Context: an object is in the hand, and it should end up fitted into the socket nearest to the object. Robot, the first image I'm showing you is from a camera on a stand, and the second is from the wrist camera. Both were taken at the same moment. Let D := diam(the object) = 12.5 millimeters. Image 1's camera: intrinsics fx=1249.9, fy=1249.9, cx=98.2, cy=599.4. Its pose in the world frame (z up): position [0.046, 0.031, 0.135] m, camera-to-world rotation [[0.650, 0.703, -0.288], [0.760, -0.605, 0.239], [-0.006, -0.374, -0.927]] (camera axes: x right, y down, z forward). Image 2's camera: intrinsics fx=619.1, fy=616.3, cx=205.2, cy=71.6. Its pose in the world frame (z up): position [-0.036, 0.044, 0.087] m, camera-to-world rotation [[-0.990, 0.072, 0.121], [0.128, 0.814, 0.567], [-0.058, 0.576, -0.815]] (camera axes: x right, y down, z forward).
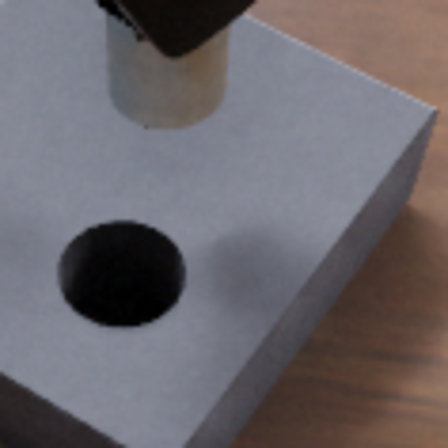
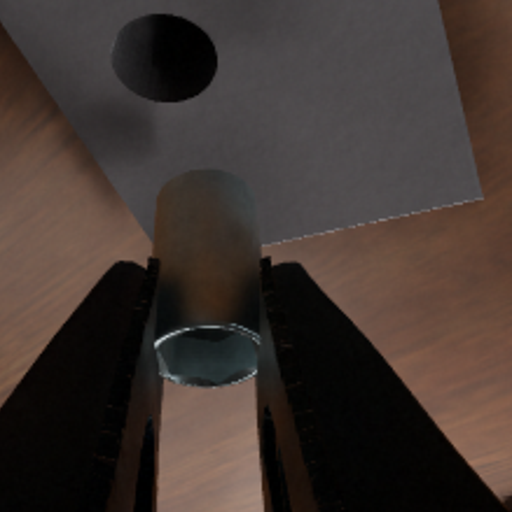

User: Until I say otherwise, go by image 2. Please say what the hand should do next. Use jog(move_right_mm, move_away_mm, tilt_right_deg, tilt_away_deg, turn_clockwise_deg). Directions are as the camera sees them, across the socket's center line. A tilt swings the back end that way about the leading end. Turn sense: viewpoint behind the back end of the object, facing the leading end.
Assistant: jog(-7.9, -9.1, -4, 0, 0)
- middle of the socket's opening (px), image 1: (121,273)
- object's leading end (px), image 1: (166,90)
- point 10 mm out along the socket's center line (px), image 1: (122,215)
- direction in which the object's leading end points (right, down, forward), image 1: [0.03, 0.44, 0.90]
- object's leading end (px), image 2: (206,201)
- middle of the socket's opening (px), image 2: (164,60)
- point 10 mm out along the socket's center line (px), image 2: (155,105)
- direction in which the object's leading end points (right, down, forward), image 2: [-0.01, -0.59, 0.81]
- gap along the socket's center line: 16.4 mm
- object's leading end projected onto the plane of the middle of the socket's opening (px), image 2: (212,118)
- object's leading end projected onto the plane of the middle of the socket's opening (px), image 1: (160,194)
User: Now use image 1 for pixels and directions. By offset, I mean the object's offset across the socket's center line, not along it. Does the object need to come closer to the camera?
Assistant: Yes.
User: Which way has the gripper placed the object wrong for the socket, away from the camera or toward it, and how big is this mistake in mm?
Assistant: Away from the camera, 11.3 mm.
